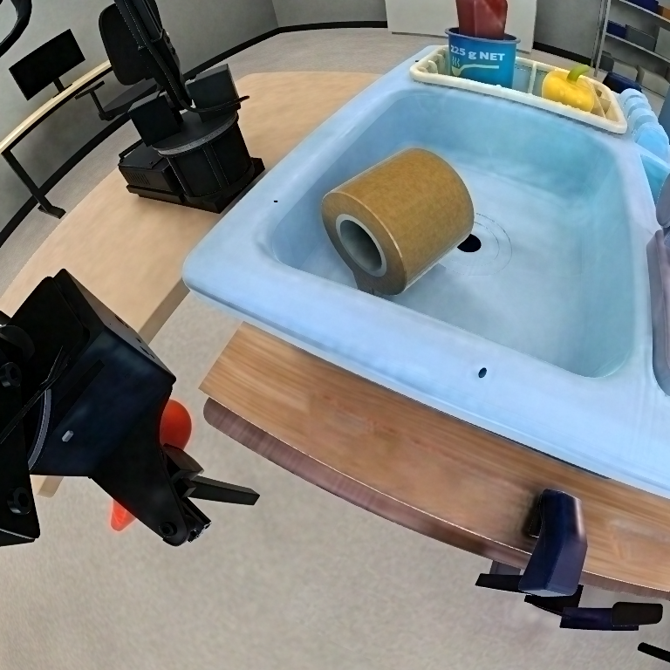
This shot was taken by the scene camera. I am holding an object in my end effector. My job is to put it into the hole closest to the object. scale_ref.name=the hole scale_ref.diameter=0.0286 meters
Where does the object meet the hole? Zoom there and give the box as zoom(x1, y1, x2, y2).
zoom(90, 150, 440, 500)
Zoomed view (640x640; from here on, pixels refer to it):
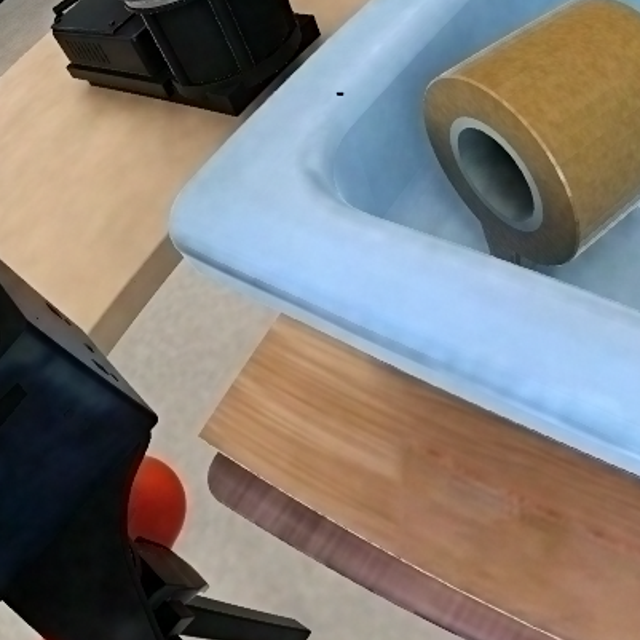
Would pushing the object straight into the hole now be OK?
Not yet. Swing the object's rear end 17° up in the image and 21° toward the camera, pivoting on its leading end. Move the object 5.8 mm up in the image and 10.9 mm toward the camera. Then guide it straight in.
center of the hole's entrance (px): (494, 175)
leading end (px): (156, 470)
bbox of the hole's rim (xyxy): [457, 127, 534, 222]
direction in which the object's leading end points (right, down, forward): [0.58, -0.79, -0.18]
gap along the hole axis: 112.9 mm
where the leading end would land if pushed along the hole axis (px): (494, 203)
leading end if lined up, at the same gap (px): (132, 459)
